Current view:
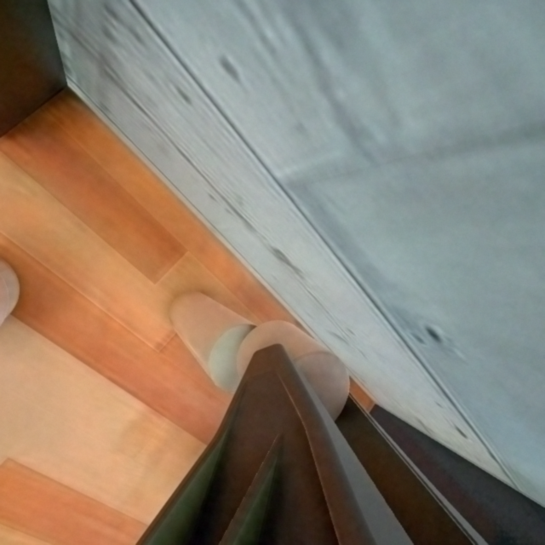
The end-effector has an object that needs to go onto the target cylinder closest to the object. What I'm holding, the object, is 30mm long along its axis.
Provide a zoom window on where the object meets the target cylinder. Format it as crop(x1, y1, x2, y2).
crop(180, 260, 340, 420)
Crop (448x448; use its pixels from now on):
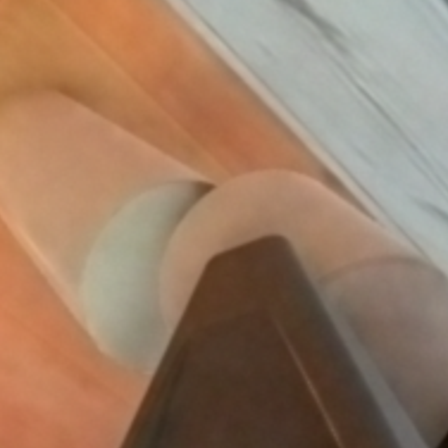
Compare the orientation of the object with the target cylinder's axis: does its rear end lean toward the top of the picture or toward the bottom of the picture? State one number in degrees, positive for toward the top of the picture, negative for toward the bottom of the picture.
-5
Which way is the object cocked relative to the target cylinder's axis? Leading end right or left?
Right
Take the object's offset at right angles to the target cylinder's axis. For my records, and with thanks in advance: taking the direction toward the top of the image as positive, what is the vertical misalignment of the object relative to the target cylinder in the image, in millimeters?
+5 mm
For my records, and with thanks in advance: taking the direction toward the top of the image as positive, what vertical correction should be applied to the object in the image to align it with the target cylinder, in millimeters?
-5 mm
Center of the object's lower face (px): [260, 270]
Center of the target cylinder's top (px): [177, 277]
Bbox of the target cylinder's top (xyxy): [80, 180, 266, 375]
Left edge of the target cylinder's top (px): [78, 295]
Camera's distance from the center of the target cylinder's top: 14.1 cm
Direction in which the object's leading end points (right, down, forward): [-0.39, -0.18, 0.90]
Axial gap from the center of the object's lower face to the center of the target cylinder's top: 1.5 cm
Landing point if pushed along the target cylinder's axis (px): [214, 238]
